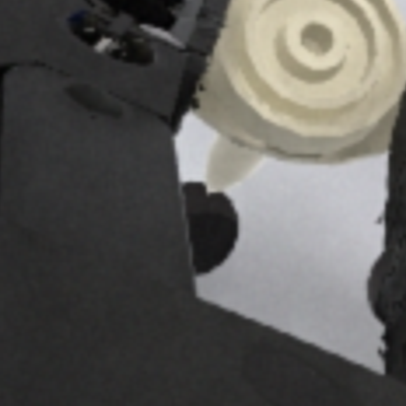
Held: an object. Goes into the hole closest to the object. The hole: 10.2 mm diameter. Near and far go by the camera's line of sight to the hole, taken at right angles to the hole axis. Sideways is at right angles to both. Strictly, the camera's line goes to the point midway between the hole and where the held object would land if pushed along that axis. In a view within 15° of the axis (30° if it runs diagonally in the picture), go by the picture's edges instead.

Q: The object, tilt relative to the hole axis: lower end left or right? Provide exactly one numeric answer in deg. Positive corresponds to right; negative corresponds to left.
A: -20

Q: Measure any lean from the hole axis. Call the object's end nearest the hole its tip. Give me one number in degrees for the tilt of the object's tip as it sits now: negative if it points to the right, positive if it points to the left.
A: +20°

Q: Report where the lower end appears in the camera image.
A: [207, 193]

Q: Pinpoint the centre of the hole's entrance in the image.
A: [190, 228]

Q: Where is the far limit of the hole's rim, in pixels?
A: [170, 186]

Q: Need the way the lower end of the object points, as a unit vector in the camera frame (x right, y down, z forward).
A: [-0.32, 0.46, 0.83]

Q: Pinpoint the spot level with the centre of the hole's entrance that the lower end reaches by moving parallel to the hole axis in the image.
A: [222, 225]
